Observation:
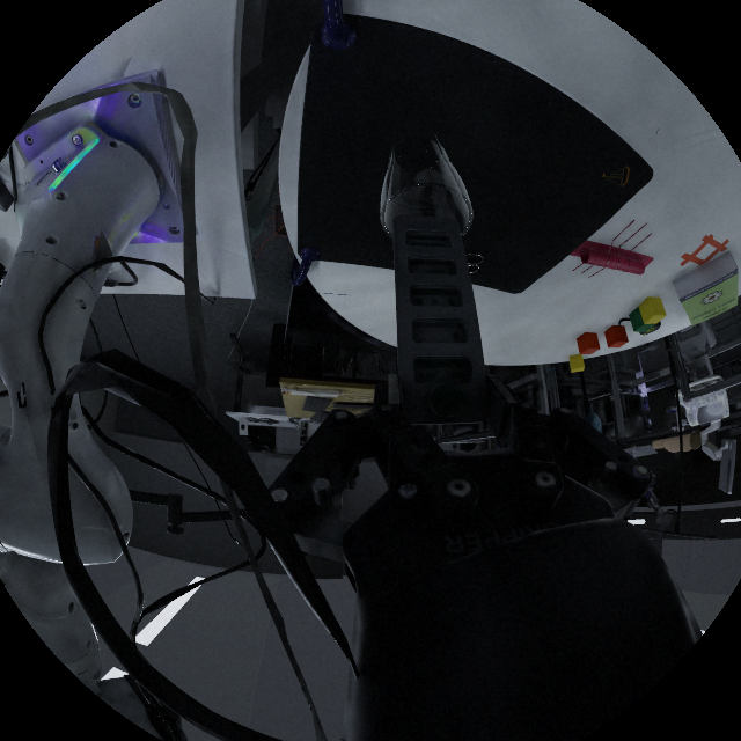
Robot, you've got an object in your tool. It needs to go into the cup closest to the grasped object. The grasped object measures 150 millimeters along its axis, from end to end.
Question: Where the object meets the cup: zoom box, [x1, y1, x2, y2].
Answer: [210, 120, 590, 500]
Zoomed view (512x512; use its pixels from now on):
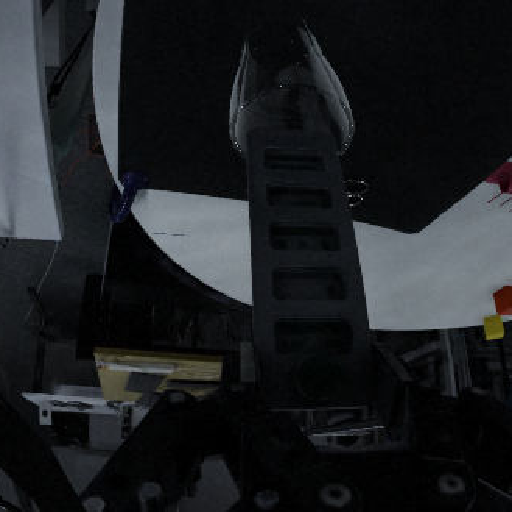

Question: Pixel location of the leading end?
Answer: (289, 131)

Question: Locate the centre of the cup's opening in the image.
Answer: (292, 133)

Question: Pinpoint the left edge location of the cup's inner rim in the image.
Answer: (235, 141)

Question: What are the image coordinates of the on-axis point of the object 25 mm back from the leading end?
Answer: (294, 162)

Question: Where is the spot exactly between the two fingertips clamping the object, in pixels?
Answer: (309, 361)

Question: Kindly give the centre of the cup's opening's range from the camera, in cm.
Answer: 25.6 cm

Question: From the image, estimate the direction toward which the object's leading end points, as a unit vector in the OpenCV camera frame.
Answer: [0.01, -0.95, 0.31]

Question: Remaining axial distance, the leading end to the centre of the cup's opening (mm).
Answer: 17.1 mm

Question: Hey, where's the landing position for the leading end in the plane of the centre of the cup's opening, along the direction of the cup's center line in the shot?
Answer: (286, 112)

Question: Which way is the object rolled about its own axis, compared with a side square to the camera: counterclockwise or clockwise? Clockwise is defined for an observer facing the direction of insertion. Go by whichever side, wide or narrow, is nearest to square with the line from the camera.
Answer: clockwise

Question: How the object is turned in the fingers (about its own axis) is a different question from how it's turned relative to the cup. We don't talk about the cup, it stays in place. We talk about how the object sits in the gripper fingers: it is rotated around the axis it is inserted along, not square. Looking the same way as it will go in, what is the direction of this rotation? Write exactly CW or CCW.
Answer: CW

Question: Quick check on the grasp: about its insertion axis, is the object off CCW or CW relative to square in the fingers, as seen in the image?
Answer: CW

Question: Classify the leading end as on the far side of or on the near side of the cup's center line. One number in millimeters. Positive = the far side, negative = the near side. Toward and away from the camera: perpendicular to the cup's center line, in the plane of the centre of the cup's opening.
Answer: -18.5

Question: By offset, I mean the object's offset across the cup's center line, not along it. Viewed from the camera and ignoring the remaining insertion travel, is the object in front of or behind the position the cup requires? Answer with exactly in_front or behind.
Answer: in_front

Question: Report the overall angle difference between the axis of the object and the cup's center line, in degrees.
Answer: 1 degree
